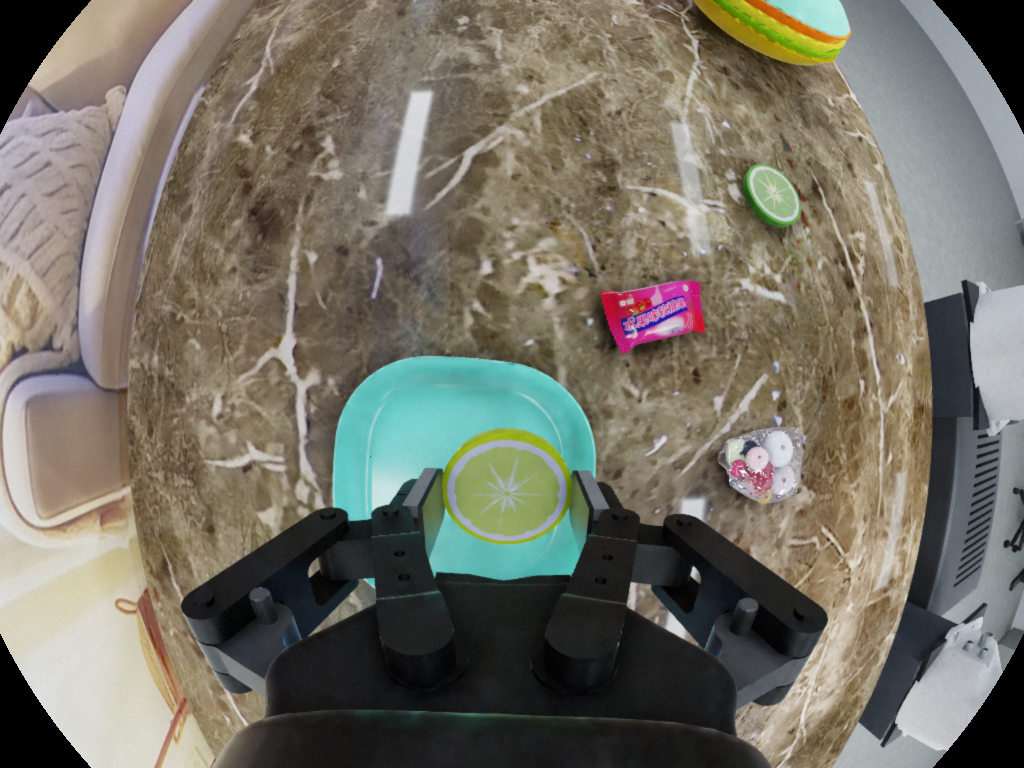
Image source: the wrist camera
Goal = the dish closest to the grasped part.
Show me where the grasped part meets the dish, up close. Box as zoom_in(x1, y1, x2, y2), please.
zoom_in(240, 180, 820, 760)
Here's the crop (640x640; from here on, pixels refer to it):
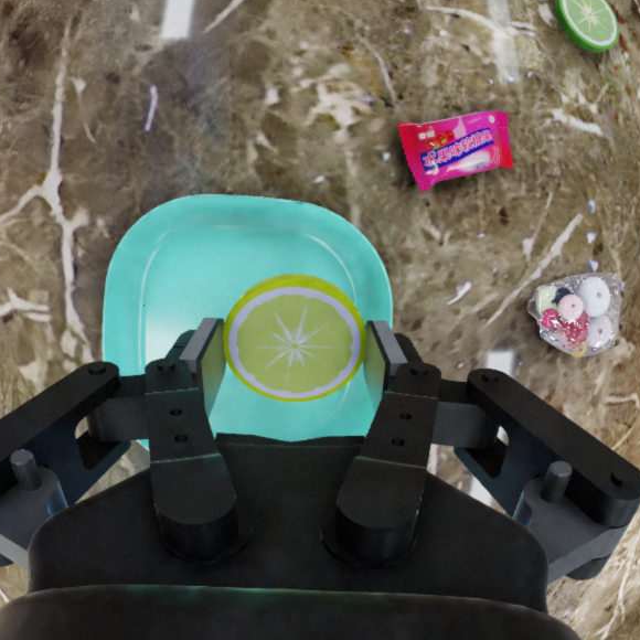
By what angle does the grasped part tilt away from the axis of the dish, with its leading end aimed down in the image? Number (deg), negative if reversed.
-19
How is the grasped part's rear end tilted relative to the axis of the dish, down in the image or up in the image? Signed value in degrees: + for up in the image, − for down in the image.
-19
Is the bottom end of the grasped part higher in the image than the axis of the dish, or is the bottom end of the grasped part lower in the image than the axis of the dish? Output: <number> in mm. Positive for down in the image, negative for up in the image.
-11.2
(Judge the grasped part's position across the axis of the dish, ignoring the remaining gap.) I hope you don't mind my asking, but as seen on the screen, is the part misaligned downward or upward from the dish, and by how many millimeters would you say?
Upward, 11.2 mm
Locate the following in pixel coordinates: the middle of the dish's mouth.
[240, 346]
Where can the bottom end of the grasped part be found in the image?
[294, 335]
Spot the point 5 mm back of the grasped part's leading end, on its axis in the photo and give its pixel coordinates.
[294, 341]
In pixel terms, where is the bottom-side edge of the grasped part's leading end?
[295, 388]
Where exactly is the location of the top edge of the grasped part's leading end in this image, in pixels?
[294, 272]
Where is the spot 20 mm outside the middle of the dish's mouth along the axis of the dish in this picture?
[233, 357]
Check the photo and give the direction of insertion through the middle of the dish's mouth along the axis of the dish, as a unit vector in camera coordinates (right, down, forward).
[0.00, 0.06, 1.00]
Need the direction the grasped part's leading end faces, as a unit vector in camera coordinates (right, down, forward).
[0.01, -0.27, 0.96]
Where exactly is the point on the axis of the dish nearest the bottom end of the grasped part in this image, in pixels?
[230, 362]
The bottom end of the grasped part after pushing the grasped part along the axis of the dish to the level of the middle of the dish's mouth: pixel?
[295, 322]
